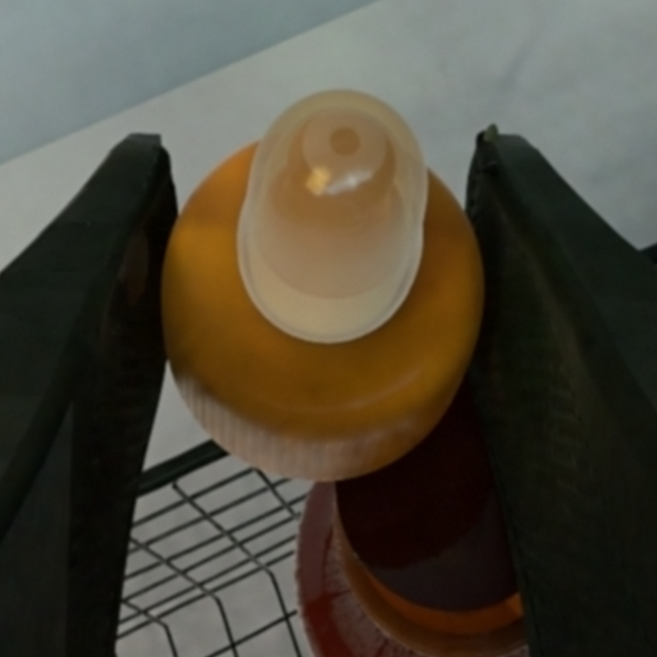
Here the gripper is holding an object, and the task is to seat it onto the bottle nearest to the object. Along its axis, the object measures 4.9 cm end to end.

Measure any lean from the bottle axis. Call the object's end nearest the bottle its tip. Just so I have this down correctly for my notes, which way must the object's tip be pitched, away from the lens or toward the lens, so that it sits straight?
Toward
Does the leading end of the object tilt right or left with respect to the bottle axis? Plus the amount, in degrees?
left, 9 degrees
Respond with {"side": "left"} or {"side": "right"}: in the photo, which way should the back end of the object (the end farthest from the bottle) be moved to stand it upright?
{"side": "left"}
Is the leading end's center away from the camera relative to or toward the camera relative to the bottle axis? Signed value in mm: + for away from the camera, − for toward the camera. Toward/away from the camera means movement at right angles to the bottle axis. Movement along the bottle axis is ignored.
+17.1
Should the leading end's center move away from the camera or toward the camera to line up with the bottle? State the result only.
toward
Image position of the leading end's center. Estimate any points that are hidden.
(316, 318)
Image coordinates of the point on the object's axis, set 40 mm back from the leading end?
(331, 168)
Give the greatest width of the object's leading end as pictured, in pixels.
305 px
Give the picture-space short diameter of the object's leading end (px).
300 px
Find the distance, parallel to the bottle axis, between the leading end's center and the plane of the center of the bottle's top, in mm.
Unclear when looking along the axis: roughly 10 to 23 mm. A look from the side would settle it.
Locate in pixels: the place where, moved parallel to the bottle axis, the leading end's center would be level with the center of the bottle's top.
(333, 358)
